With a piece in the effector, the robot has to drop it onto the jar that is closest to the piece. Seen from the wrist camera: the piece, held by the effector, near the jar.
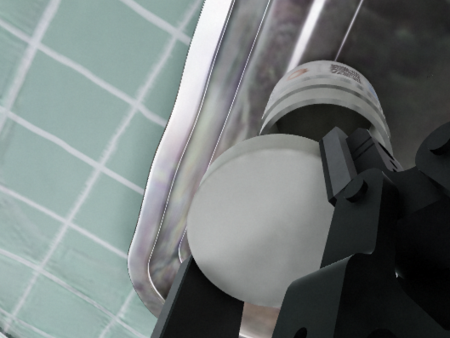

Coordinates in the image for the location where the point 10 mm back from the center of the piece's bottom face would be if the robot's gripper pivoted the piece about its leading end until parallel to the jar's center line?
[276, 232]

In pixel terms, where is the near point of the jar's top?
[330, 97]

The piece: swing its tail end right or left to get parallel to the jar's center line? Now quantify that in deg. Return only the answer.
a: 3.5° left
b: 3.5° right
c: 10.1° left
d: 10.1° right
a

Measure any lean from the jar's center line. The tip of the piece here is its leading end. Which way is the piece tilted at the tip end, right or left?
Left

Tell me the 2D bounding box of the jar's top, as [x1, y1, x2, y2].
[254, 98, 393, 221]

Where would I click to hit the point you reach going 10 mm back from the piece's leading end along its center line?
[278, 230]

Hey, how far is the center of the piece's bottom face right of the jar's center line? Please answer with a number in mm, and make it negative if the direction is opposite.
-12.4

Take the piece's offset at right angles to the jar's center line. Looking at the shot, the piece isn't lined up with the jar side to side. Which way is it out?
Left

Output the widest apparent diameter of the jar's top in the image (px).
139 px

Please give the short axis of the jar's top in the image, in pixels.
122 px

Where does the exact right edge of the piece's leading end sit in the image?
[362, 217]

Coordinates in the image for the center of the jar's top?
[323, 163]

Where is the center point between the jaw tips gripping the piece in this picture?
[280, 220]

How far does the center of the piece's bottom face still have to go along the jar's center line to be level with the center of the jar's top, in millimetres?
8.9 mm

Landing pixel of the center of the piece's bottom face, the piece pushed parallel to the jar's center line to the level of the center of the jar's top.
[282, 195]

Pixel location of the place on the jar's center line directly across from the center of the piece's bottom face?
[323, 177]

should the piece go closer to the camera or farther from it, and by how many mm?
closer to the camera, 13.8 mm

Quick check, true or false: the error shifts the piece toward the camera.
False

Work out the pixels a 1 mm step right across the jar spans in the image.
3.0

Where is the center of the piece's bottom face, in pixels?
[280, 211]
